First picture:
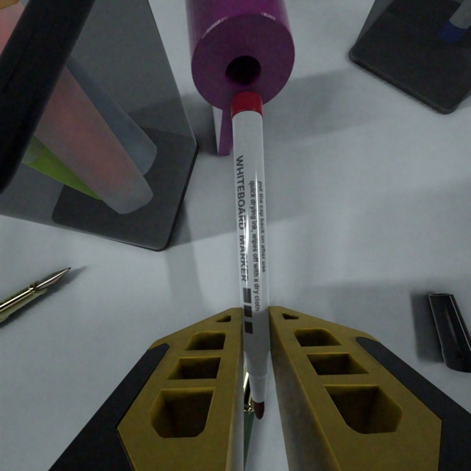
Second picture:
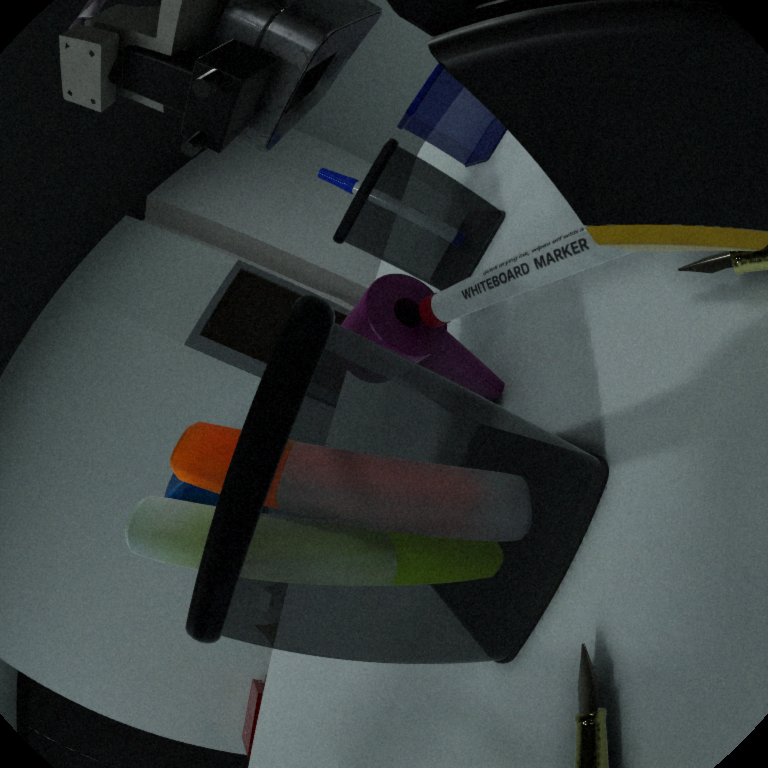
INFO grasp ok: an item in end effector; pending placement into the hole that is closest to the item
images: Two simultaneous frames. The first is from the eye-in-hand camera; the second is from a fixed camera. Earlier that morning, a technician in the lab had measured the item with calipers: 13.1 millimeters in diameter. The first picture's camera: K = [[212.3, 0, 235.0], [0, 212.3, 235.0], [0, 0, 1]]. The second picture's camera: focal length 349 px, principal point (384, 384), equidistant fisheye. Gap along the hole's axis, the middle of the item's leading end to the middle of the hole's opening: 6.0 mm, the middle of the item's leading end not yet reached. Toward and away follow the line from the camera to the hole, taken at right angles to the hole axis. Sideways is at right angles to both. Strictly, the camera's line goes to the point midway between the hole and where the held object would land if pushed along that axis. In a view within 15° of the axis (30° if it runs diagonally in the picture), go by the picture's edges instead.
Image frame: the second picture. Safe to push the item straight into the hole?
Not yet. Swing the item's back end 10.8° toward the top of the picture, pivoting on its leading end. Move the item 6.1 mm toward the top of the picture and 3.7 mm toward the viewer. Then guide it straight in.
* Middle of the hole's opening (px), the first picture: (243, 74)
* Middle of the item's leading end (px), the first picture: (246, 101)
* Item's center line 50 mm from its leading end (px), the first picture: (251, 221)
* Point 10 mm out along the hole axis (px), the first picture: (246, 96)
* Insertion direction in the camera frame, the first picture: [-0.12, -0.98, 0.18]
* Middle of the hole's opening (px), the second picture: (409, 312)
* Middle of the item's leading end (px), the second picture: (430, 312)
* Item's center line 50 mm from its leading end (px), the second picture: (530, 269)
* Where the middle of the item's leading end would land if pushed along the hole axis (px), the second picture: (423, 318)
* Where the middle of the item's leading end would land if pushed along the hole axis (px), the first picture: (244, 89)

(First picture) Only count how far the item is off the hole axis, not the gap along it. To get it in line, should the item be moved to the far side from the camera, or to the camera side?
To the camera side, 7.1 mm.

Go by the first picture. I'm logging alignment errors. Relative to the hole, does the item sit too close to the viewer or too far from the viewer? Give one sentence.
It sits too far from the viewer.
